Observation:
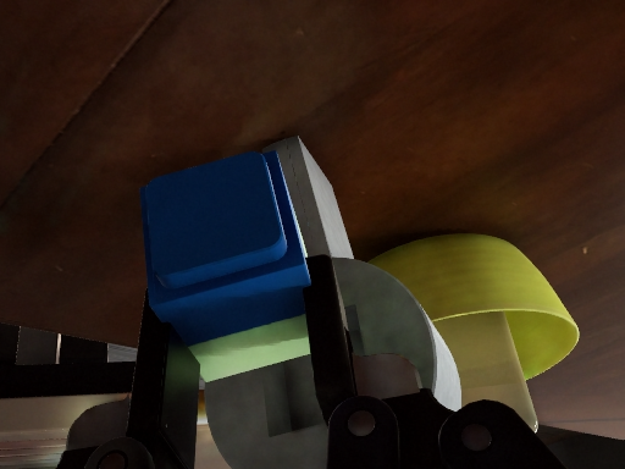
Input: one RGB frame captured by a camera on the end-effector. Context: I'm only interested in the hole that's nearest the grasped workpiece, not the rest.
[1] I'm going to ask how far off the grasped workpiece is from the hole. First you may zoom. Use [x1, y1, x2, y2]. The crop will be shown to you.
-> [100, 129, 440, 469]
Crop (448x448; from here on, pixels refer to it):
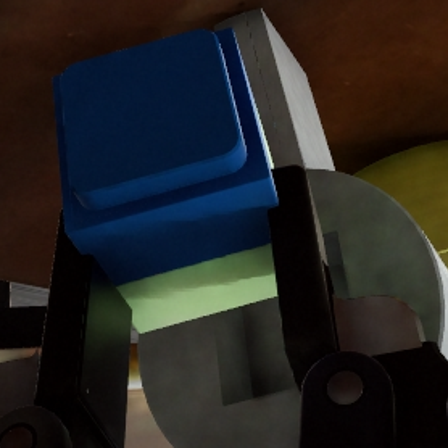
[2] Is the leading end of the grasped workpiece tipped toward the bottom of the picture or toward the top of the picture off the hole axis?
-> down
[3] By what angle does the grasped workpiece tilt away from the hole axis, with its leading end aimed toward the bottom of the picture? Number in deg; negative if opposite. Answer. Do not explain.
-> 6
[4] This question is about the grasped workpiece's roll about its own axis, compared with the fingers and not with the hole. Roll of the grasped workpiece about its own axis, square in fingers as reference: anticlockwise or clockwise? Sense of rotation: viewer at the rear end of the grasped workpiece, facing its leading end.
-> anticlockwise
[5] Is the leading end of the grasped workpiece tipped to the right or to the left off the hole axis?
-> left
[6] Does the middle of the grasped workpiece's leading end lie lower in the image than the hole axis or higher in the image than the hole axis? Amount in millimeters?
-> higher, 5.6 mm
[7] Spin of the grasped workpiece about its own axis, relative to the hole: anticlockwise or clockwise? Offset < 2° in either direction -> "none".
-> anticlockwise
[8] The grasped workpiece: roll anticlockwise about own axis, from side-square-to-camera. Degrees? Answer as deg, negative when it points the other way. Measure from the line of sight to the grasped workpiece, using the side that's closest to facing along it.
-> -12
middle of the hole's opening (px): (281, 316)
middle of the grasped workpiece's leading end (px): (207, 238)
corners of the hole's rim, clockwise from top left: (207, 269), (337, 230), (364, 369), (222, 406)
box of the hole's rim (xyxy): [207, 230, 364, 406]
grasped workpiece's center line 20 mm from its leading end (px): (182, 184)
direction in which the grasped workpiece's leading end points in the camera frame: [0.16, 0.57, 0.81]
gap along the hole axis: 34.2 mm
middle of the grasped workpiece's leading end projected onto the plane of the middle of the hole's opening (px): (273, 292)
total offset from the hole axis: 5.9 mm
